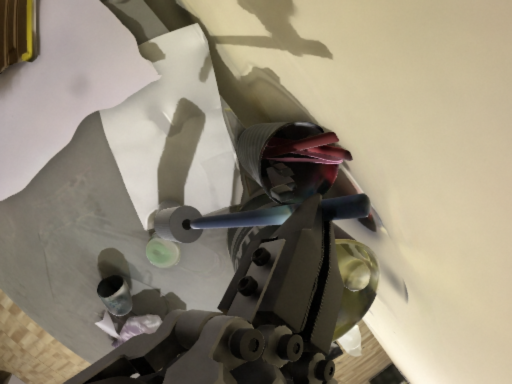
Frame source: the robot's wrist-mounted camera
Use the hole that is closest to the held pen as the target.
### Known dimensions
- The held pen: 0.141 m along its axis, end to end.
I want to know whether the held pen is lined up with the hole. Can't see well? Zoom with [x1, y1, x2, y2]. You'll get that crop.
[140, 160, 240, 260]
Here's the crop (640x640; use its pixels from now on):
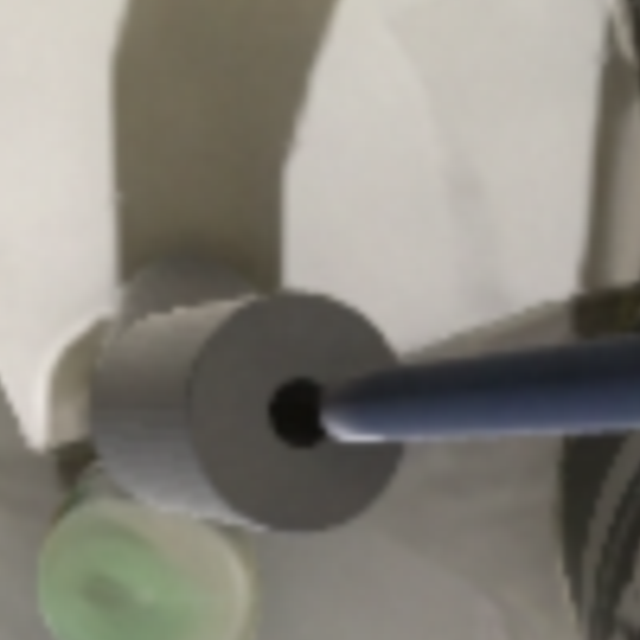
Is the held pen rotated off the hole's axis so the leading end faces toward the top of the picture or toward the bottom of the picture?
Down
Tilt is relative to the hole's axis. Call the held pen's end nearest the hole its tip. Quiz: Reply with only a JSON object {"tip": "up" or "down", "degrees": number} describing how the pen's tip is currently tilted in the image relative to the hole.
{"tip": "down", "degrees": 2}
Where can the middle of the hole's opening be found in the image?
(302, 413)
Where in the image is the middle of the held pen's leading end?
(347, 407)
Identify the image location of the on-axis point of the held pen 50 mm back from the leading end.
(561, 388)
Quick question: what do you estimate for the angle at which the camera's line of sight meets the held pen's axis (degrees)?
24°
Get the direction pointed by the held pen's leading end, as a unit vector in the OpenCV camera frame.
[-0.62, 0.14, 0.77]
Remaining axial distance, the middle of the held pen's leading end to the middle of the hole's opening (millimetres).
20.3 mm
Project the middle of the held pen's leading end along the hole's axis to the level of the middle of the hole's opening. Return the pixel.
(288, 407)
